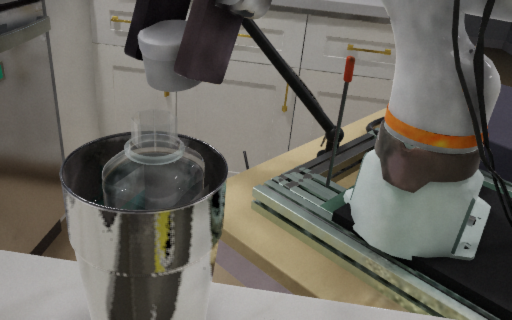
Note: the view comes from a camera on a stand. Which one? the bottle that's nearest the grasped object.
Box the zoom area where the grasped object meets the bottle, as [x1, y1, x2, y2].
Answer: [80, 20, 220, 160]
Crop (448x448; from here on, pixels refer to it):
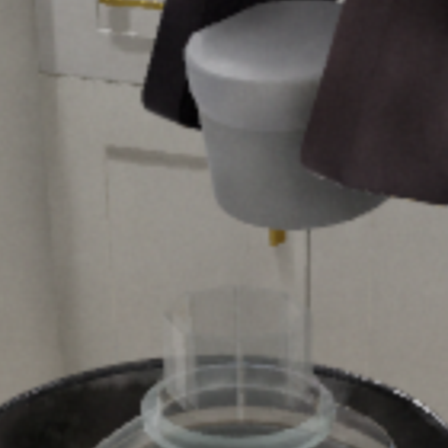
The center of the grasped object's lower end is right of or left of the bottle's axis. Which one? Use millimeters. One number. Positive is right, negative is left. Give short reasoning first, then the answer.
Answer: Bottom at (308, 182), bottle at (238, 312)
Gap along the axis ≈ 14.8 mm
Pushed straight on, it lands at (307, 293)
Its miss has a component of 68.8 px right
Scale that way ≈ 8.07 px/mm
Offset = 68.8 / 8.07 = 8.5 mm
=> 8.5
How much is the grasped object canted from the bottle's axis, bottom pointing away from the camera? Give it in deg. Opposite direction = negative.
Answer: 11
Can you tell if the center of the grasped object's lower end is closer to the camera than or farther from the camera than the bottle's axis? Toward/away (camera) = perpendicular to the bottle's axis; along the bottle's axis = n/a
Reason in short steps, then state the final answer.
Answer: Bottom at (308, 182), bottle at (238, 312)
Gap along the axis ≈ 14.8 mm
Pushed straight on, it lands at (307, 293)
Its miss has a component of 19.7 px farther from the camera
Scale that way ≈ 3.09 px/mm
Offset = 19.7 / 3.09 = 6.4 mm
=> farther
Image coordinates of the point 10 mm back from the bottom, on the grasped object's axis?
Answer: (296, 108)
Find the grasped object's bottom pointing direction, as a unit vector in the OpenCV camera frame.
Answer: [0.02, 0.76, 0.65]
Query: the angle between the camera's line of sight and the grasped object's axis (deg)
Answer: 61
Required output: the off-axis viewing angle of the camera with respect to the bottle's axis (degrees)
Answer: 67
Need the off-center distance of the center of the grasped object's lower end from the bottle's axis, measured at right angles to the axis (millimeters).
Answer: 10.6
